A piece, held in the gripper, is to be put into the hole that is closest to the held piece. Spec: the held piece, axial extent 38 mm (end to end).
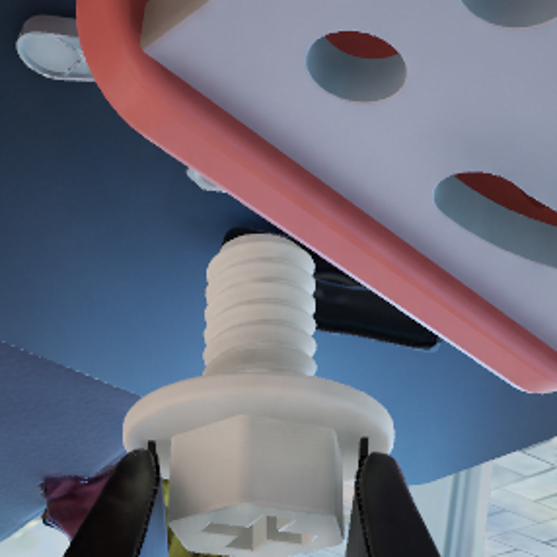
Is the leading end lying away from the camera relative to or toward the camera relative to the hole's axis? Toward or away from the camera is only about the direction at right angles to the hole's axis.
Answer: Toward

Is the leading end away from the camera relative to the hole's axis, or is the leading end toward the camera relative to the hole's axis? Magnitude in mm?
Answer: Toward, 4.3 mm

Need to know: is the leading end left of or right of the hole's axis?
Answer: Left

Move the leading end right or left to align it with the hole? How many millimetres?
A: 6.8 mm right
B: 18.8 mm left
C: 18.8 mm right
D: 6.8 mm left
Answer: A

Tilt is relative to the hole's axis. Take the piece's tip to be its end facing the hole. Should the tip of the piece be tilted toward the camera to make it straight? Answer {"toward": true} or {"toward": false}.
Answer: {"toward": true}

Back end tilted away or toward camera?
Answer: toward

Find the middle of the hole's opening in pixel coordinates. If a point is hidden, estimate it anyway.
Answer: (356, 68)

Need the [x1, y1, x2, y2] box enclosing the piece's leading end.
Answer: [215, 229, 312, 280]

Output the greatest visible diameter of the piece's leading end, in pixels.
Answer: 97 px

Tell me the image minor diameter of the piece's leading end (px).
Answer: 52 px

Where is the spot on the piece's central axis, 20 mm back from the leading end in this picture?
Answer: (262, 392)

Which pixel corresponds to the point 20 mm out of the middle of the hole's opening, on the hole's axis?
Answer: (333, 174)

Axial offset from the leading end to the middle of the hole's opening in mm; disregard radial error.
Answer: 38.4 mm

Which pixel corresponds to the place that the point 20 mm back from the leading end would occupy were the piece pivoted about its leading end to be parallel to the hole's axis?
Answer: (232, 390)

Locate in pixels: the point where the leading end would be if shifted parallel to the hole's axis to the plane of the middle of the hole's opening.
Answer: (316, 38)
